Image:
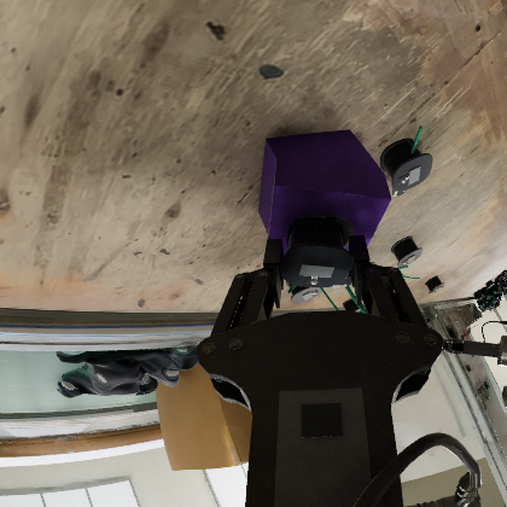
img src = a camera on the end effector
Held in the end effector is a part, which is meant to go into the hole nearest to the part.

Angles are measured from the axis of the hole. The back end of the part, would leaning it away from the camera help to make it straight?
Yes
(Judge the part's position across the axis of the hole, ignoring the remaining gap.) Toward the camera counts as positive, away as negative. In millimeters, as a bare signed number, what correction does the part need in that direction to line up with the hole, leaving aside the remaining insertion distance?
-2.0
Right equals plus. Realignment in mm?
3.2 mm
